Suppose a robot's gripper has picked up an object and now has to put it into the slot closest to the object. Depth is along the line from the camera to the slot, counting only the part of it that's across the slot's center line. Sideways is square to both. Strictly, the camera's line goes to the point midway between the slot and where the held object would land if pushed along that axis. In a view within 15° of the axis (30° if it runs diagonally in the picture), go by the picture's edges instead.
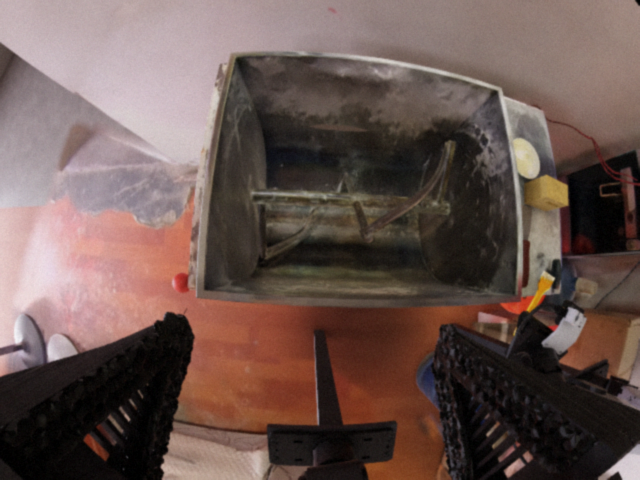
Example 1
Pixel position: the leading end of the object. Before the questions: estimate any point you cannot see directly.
(549, 274)
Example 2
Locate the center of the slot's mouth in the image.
(552, 204)
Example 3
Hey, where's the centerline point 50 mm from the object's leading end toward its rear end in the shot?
(536, 299)
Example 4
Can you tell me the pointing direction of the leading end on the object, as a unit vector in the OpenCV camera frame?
[0.42, -0.89, -0.18]
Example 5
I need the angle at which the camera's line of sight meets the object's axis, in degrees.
85 degrees
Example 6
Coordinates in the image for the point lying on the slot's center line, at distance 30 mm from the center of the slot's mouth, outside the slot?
(552, 220)
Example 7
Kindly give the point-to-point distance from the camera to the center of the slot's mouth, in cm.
58.0 cm
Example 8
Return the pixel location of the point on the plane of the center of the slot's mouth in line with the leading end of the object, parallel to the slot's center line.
(552, 203)
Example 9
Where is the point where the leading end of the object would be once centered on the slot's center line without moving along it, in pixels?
(549, 274)
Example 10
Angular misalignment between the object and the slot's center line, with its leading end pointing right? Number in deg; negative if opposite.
21
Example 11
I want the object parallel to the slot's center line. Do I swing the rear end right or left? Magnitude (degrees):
Right, 21 degrees
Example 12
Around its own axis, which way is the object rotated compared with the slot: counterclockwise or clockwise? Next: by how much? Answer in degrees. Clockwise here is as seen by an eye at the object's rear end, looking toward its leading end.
Can't tell exactly from this view: probably between 18 degrees clockwise and 11 degrees counterclockwise. I'd look again from closer, or from another side.
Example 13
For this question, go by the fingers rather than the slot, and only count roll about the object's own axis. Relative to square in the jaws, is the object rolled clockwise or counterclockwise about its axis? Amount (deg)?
Hard to tell from this view: probably between 26 degrees clockwise and 3 degrees counterclockwise. I'd look again from closer, or from another side.
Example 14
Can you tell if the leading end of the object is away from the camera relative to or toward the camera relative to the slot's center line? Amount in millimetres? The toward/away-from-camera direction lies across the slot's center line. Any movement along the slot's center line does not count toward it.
Hard to tell from this view: probably between 22.0 mm toward and 3.0 mm away. A closer look or another angle would help.
